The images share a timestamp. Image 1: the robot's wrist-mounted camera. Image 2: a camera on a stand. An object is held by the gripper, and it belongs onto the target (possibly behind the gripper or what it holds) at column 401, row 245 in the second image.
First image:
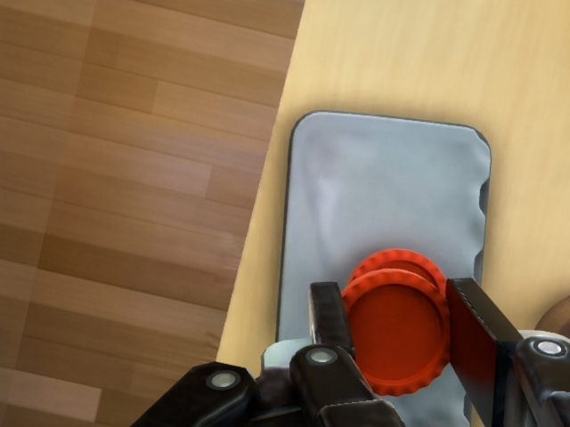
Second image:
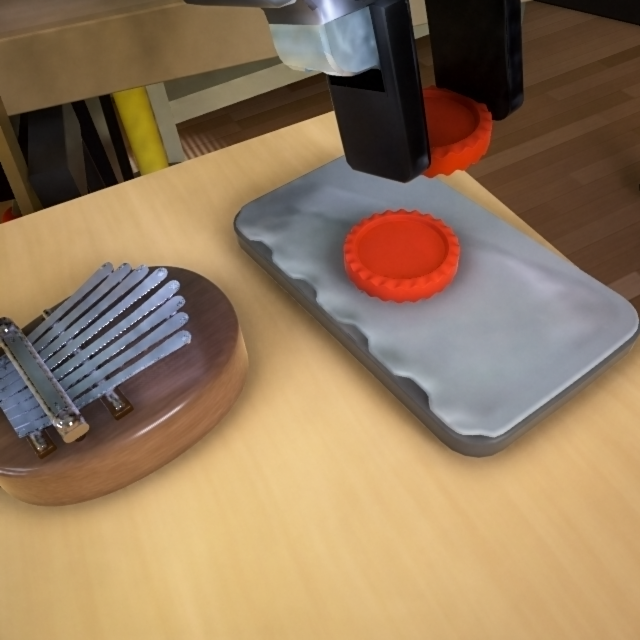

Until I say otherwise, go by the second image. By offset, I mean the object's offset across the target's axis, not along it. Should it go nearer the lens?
Yes
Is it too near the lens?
No
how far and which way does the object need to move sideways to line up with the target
4 mm left
